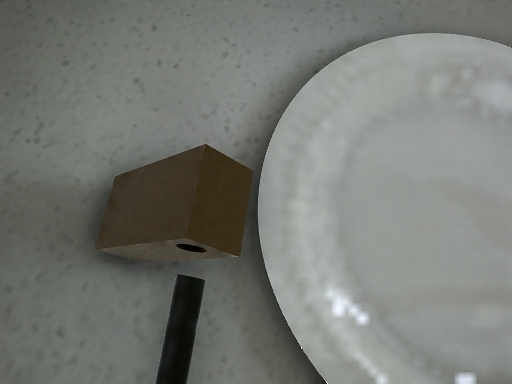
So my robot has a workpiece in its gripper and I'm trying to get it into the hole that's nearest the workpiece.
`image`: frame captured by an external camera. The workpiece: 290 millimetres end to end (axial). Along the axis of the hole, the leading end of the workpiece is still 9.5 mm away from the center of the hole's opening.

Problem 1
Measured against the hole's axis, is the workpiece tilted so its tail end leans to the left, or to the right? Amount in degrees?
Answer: 0 deg
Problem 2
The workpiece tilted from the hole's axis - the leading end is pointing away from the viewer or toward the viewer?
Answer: toward
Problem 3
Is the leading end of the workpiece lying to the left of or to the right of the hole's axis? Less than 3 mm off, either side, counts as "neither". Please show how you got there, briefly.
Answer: Leading end at (191, 276), hole at (191, 248)
Gap along the axis ≈ 9.5 mm
Pushed straight in, it lands at (196, 248)
Its miss has a component of 5.4 px to the right
Scale that way ≈ 2.92 px/mm
Offset = 5.4 / 2.92 = 1.8 mm
Answer: neither
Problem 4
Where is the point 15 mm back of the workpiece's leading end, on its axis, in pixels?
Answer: (182, 322)
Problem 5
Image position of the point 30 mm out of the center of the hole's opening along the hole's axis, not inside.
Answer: (173, 339)
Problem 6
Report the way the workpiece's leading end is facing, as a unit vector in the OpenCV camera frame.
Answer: [0.17, -0.96, 0.23]
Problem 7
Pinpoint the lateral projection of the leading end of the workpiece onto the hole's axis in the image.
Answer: (185, 275)
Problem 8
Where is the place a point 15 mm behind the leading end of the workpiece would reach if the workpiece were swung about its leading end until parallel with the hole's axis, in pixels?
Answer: (182, 322)
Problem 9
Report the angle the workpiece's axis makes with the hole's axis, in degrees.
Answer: 8
